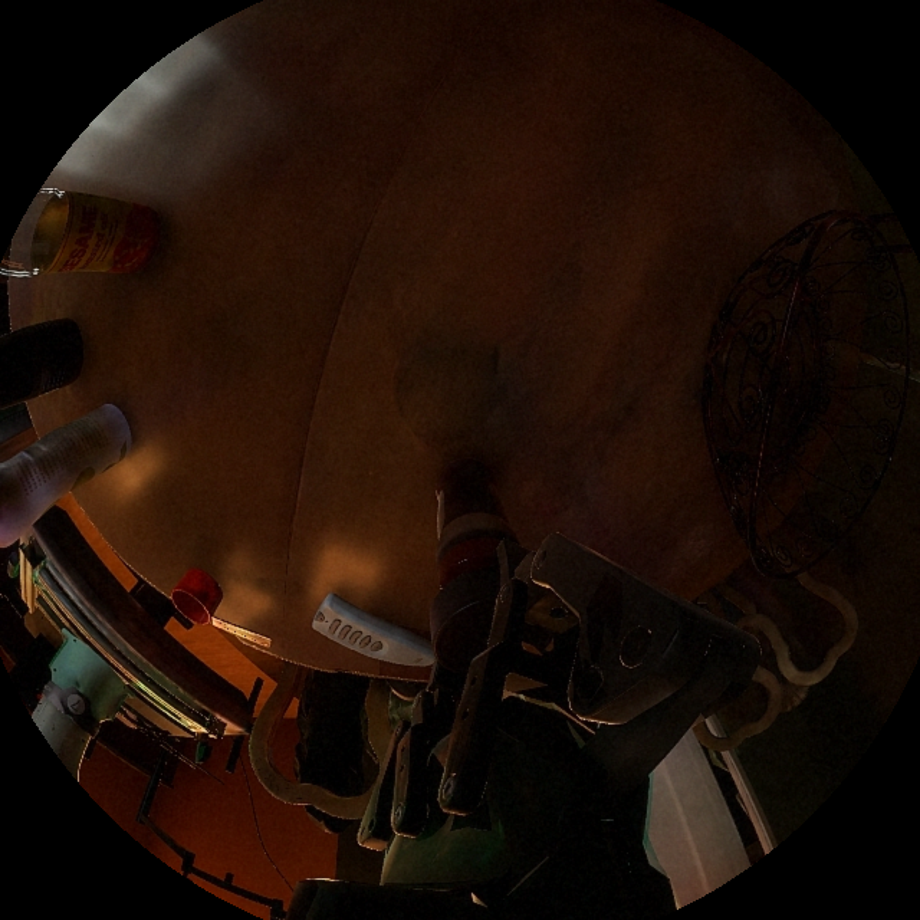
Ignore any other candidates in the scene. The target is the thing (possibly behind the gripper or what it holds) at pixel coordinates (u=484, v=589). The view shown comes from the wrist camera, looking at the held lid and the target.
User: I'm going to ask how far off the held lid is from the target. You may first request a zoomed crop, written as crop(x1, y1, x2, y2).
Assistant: crop(390, 490, 600, 700)
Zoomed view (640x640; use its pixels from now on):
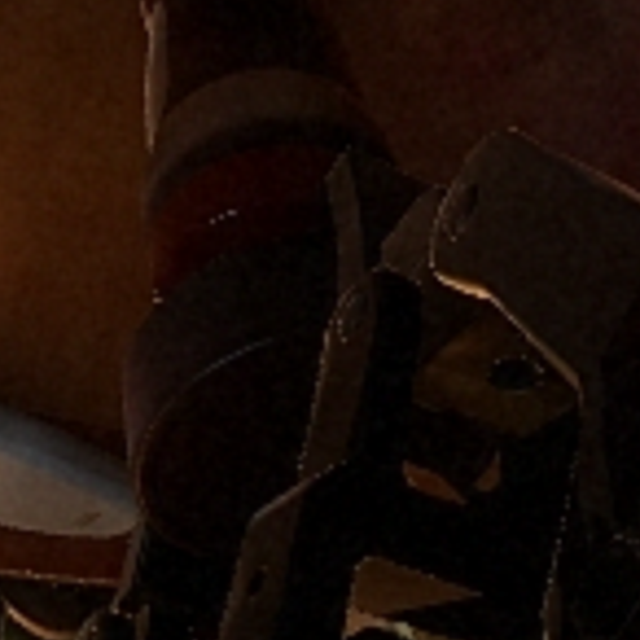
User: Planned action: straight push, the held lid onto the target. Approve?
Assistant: No. Tilt the held lid's back end 5 degrees left and 4 degrees farther from the camera, pivoting on its leading end. Then guide it straight on.
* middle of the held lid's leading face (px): (299, 366)
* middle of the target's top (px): (288, 303)
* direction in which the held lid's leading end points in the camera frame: [-0.14, -0.32, 0.94]
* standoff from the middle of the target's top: 13.2 mm
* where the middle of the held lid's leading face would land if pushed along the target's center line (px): (288, 303)
